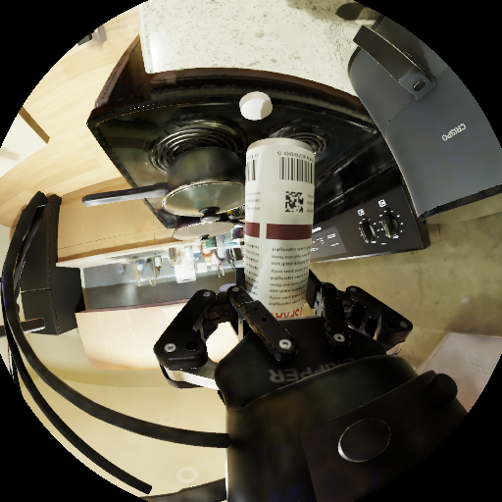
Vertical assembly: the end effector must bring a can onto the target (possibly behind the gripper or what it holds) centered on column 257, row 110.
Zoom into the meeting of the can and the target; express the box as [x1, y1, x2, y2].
[180, 40, 400, 260]
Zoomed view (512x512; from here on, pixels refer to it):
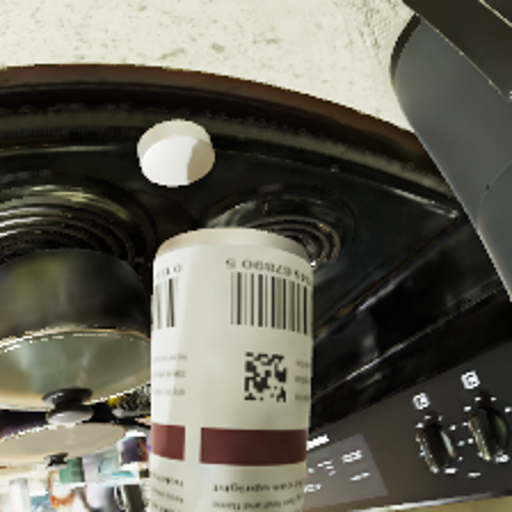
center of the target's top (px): (178,162)
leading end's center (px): (232,252)
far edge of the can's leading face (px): (240,272)
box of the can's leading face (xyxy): [158, 226, 307, 272]
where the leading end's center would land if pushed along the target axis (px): (210,183)
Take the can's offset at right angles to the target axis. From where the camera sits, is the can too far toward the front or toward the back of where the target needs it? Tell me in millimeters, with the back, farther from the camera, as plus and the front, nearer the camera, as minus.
+15 mm
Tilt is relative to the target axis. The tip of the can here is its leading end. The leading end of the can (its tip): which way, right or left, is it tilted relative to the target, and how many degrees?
Right, 14°
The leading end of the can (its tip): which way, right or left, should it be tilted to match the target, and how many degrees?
Left, 14°
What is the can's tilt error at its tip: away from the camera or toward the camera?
The tip is off by 15° toward the camera.
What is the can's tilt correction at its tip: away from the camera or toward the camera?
The tip needs 15° away from the camera.
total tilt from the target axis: 21 deg
